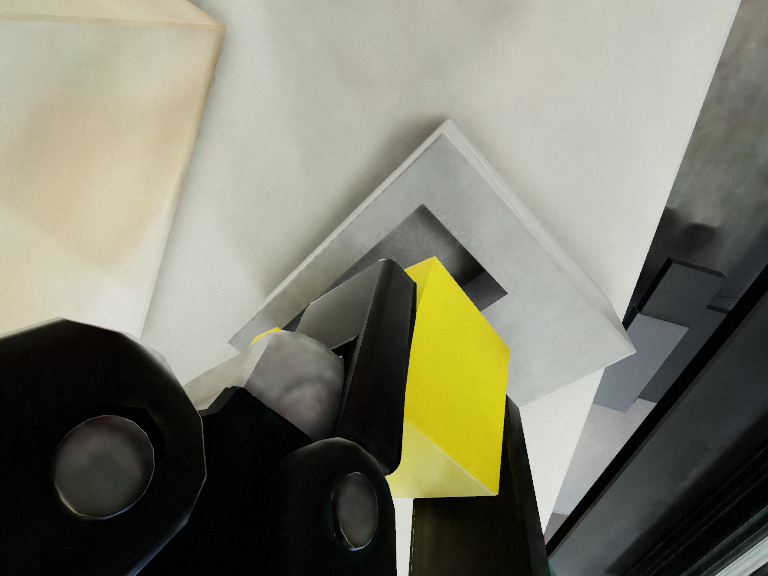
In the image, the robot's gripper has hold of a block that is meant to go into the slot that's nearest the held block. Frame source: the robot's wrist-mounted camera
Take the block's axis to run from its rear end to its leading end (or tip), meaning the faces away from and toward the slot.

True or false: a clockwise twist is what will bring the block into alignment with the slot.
False
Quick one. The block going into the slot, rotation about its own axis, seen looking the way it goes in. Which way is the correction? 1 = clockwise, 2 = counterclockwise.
2
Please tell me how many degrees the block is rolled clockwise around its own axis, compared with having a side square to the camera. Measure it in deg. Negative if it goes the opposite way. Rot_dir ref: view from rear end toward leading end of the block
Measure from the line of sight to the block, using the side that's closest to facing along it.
35
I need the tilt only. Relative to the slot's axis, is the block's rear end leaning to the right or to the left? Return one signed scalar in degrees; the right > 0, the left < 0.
0
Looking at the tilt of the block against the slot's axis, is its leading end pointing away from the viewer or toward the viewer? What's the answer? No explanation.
toward
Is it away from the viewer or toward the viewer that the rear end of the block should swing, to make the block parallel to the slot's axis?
toward
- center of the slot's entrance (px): (375, 319)
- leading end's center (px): (367, 340)
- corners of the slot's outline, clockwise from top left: (268, 340), (422, 202), (508, 293), (341, 403)
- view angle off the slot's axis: 36°
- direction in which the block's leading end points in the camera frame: [0.27, -0.66, 0.70]
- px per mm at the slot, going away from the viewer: 3.1
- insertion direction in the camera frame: [0.20, -0.49, 0.85]
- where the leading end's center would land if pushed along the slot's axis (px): (375, 321)
